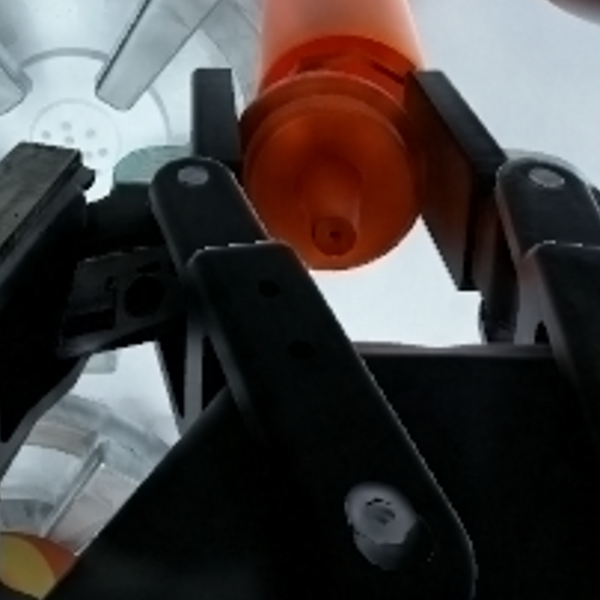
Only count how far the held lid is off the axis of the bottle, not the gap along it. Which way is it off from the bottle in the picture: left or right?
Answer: Left
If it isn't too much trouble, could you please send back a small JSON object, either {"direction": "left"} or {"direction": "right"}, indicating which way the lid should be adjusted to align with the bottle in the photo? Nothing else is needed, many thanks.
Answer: {"direction": "right"}
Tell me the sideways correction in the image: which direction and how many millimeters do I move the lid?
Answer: Right, 5.3 mm
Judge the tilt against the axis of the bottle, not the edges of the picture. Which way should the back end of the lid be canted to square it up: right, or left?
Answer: It should be canted left.
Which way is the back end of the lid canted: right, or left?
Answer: It's canted right.
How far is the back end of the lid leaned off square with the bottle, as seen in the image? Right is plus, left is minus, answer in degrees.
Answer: 3°
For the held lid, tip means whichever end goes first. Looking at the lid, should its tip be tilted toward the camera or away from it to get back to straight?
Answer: toward
